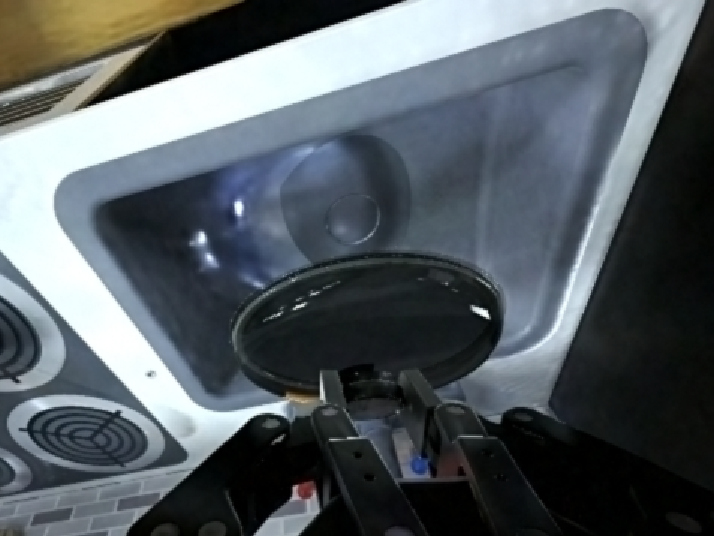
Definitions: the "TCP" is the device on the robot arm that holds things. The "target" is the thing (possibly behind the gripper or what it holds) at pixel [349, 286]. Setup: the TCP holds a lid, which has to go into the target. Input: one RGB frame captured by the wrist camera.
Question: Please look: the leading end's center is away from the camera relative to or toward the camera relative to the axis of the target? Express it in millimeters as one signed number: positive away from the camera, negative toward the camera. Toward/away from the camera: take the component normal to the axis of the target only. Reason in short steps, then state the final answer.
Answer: Leading end at [361, 336], target at [349, 286]
Gap along the axis ≈ 50.8 mm
Pushed straight in, it lands at [345, 272]
Its miss has a component of 14.3 px toward the camera
Scale that way ≈ 1.45 px/mm
Offset = 14.3 / 1.45 = 9.9 mm
Answer: -9.9
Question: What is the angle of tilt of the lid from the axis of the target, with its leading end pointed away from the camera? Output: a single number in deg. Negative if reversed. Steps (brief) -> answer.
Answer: Leading end at [361, 336]
30 mm back along its center line: [368, 397]
If it were straight, that would be at [373, 387]
The difference has a component of 11.8 px away from the camera
At about 1.43 px/mm, that's 11.8 / 1.43 = 8.3 mm
Its tail end leans asin(8.3 / 30) = 16° that way, so its leading end points toward the camera
Answer: -16
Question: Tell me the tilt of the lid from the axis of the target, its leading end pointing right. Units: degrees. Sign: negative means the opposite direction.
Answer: 6
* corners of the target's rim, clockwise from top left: [81, 208], [614, 51], [532, 339], [215, 403]
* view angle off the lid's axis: 62°
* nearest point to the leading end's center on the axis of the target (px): [365, 350]
